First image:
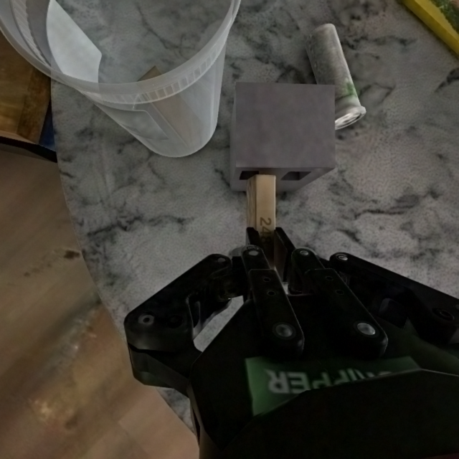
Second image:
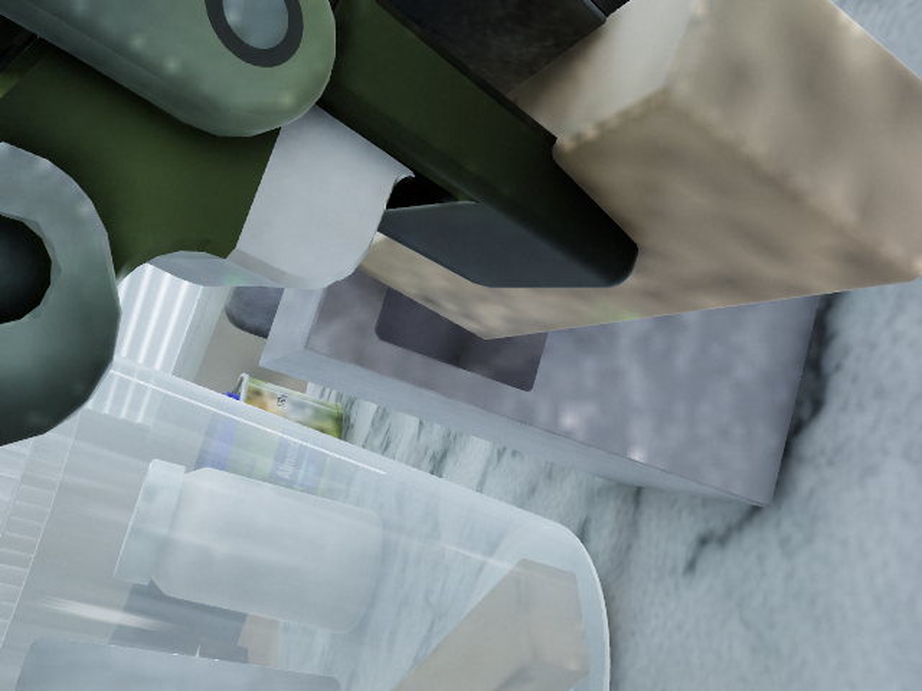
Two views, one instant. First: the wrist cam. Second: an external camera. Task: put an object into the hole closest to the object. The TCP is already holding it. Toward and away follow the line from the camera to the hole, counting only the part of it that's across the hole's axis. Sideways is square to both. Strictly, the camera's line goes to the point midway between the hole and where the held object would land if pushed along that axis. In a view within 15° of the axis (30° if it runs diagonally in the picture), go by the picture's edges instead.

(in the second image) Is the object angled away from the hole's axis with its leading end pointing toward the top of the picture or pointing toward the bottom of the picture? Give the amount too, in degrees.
up, 3°

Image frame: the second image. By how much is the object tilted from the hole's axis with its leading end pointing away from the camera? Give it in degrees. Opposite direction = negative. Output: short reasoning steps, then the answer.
If it were straight, the object would be seen about 20° from end-on
It's seen about 23° from end-on
Its tail end leans 23 - 20 = 3° further from the camera, so its leading end points nearer to the camera
Final answer: -3

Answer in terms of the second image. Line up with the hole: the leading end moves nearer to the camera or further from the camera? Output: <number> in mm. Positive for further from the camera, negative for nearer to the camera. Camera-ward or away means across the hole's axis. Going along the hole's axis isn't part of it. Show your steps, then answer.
The second image: leading end at (436, 260), hole at (468, 315)
The first image: leading end at (260, 177), hole at (251, 175)
Let g be the gap along the axis, d the offset away from the second image's camera, and s the offset downward in the second image
s ≈ -9.4 mm
In the second image it looks -2.4 mm out along the axis: 0.36 g + 0.93 d + 0.09 s = -2.4
In the first image it looks 1.4 mm out along the axis: 0.97 g + 0.21 d + 0.13 s = 1.4
Solving: g = 3.3 mm, d = -3.0 mm
Final answer: 3.0

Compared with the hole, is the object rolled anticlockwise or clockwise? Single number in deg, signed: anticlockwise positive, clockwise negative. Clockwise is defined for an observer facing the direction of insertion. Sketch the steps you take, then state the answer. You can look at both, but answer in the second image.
Across its leading end, its midline runs from (364, 218) to (504, 300)
Matched to the hole, that would run from (360, 229) to (508, 290)
So it's rolled about 8° clockwise
Final answer: -8

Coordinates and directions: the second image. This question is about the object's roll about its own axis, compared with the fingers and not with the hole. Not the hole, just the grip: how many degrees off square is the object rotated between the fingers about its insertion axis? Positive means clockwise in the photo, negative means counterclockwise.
7°

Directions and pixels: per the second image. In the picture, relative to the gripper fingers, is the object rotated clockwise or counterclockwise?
It's rotated clockwise.
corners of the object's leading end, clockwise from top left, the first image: (246, 179), (255, 174), (275, 174), (264, 180)
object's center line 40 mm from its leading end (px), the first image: (259, 233)
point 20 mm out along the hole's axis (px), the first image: (251, 202)
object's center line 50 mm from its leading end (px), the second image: (631, 194)
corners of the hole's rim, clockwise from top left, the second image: (404, 235), (559, 296), (531, 393), (371, 336)
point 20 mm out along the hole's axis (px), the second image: (520, 301)
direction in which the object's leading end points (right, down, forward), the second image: [-0.40, 0.04, 0.92]
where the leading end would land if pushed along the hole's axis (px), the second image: (430, 264)
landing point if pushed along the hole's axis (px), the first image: (260, 172)

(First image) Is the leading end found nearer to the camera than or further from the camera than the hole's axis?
nearer

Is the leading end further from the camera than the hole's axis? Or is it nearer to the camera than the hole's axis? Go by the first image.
nearer
